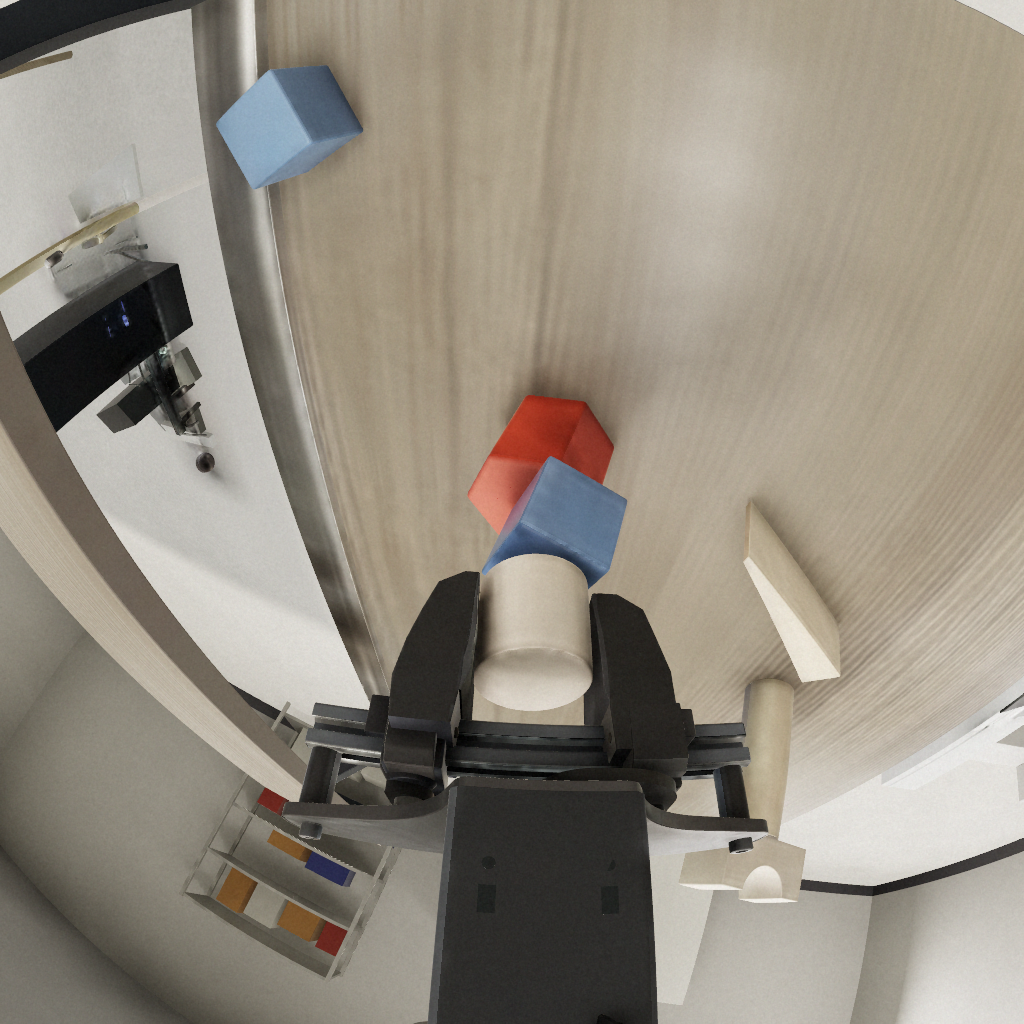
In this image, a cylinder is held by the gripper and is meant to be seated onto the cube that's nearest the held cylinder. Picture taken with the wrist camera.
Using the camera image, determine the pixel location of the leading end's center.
x=534, y=591
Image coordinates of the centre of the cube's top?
x=540, y=573
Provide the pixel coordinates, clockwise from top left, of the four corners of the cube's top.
x=519, y=519, x=610, y=571, x=558, y=617, x=479, y=574
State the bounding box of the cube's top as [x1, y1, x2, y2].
[479, 519, 610, 617]
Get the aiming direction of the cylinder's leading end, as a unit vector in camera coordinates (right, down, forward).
[0.03, -0.65, 0.76]
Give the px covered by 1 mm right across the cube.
3.5
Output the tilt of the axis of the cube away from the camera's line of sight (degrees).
53°
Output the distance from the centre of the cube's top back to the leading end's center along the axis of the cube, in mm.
6.6 mm
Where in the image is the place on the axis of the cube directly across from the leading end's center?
x=533, y=591
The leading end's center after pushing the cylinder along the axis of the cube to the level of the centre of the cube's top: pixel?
x=541, y=573
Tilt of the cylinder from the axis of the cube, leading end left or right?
left
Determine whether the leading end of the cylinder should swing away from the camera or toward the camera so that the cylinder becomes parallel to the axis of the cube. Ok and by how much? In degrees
toward, 8°
